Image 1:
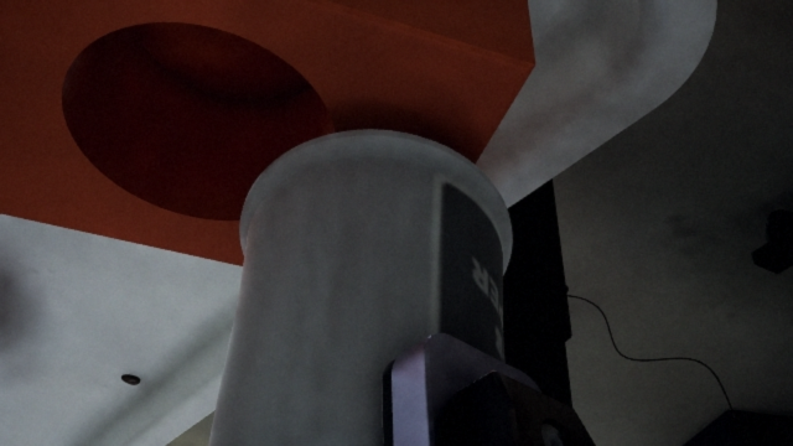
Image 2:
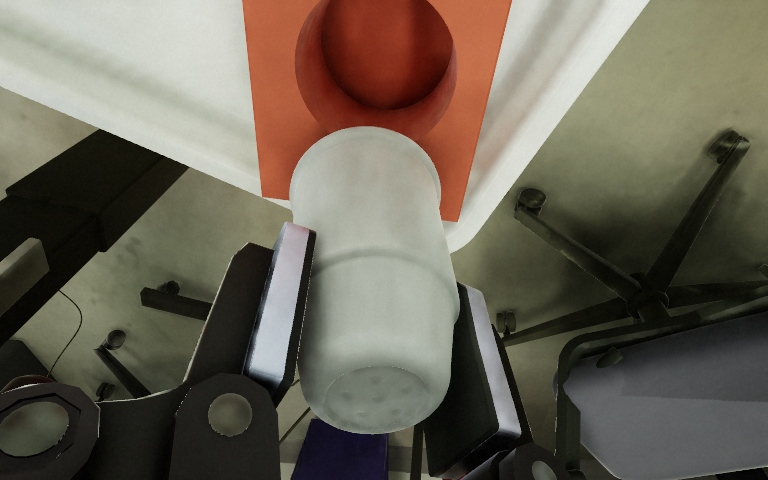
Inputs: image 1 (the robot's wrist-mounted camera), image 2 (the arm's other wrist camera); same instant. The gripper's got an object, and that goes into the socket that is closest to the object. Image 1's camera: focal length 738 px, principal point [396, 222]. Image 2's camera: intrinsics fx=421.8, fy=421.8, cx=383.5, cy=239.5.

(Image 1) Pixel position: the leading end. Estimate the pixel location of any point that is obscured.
[376, 237]
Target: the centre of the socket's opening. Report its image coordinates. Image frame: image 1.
[202, 135]
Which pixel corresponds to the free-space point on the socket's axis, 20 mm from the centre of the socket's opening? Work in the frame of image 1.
[176, 221]
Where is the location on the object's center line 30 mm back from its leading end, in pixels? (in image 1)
[365, 378]
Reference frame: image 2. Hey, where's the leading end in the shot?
[365, 197]
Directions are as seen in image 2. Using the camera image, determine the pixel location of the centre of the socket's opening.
[375, 74]
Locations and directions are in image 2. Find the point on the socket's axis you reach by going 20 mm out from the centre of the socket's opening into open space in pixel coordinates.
[366, 97]
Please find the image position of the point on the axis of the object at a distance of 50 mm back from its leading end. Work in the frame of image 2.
[372, 310]
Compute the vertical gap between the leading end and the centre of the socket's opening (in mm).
14.8 mm
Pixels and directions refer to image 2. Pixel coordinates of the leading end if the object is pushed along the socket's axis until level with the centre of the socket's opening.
[371, 174]
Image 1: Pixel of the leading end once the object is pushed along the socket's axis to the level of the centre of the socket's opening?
[380, 175]
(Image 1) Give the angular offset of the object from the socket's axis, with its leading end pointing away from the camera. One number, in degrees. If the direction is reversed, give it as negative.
9
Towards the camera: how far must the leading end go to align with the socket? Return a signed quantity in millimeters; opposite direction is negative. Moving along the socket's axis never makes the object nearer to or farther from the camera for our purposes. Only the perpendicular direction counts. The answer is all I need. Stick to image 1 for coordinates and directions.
1.8
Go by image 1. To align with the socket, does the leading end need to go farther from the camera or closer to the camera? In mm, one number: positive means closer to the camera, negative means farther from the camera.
1.8
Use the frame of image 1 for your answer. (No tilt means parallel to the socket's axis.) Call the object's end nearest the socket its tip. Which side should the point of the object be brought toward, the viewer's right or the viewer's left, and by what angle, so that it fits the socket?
The viewer's left, 2°
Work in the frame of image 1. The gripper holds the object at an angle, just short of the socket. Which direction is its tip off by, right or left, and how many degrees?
Right, 2 degrees
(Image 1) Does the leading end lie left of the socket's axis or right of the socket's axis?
Right
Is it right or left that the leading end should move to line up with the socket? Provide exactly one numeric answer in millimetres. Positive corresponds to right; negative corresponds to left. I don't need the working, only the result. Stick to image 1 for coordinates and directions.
-33.1
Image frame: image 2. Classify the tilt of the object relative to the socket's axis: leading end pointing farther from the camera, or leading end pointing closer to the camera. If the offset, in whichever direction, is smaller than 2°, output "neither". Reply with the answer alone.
Farther
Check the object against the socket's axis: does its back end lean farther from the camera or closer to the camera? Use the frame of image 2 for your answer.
Closer
